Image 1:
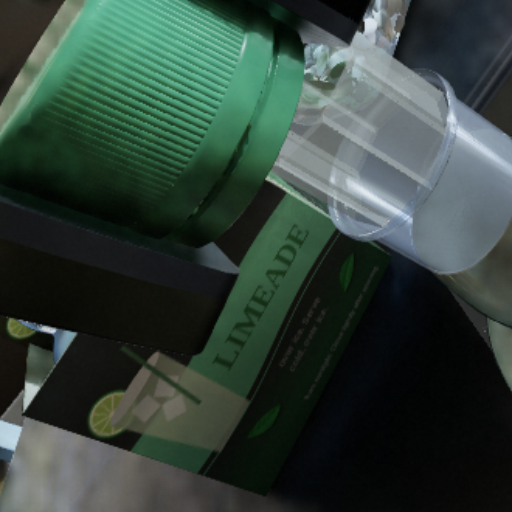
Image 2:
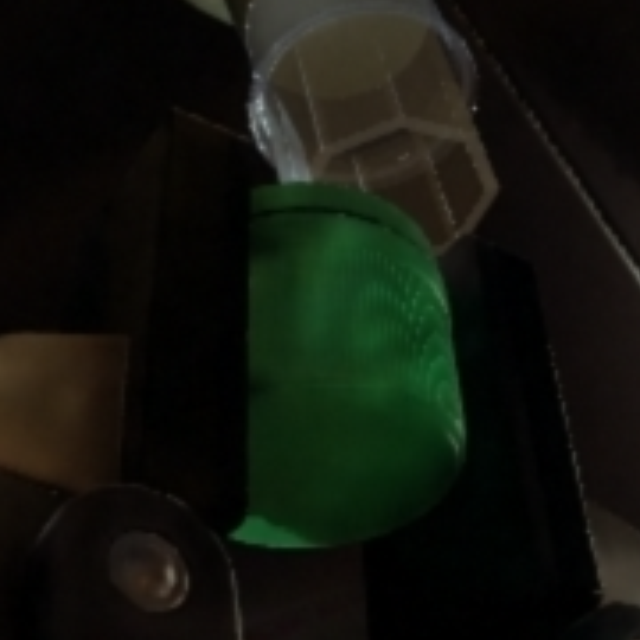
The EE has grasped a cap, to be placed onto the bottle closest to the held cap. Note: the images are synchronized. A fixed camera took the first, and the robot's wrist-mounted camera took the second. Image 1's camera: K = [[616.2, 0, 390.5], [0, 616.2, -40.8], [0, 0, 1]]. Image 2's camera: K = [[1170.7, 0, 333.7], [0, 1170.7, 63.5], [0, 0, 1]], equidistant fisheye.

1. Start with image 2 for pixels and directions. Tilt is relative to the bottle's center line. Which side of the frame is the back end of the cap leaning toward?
Left
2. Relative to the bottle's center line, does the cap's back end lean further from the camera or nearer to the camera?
Nearer
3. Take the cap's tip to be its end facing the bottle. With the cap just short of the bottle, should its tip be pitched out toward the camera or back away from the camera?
Out toward the camera
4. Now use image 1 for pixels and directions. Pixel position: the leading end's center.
(237, 128)
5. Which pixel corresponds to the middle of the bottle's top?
(302, 93)
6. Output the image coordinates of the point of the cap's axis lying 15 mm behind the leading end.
(107, 71)
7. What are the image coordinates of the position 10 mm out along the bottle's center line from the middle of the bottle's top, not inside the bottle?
(238, 52)
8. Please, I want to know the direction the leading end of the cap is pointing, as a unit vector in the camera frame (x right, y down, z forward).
[0.75, 0.50, 0.44]
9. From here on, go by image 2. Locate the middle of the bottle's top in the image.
(394, 200)
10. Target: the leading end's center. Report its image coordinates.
(299, 282)
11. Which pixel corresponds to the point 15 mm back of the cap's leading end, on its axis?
(305, 414)
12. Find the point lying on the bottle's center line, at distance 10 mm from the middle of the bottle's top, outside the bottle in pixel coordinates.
(418, 275)
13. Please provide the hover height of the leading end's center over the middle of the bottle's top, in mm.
7.3
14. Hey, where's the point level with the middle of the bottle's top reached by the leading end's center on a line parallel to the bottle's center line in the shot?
(287, 227)
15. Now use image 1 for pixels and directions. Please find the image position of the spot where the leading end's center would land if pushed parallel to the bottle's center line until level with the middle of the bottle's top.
(289, 159)
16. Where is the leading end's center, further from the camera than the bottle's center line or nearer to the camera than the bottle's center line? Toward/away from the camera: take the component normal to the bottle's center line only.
Nearer
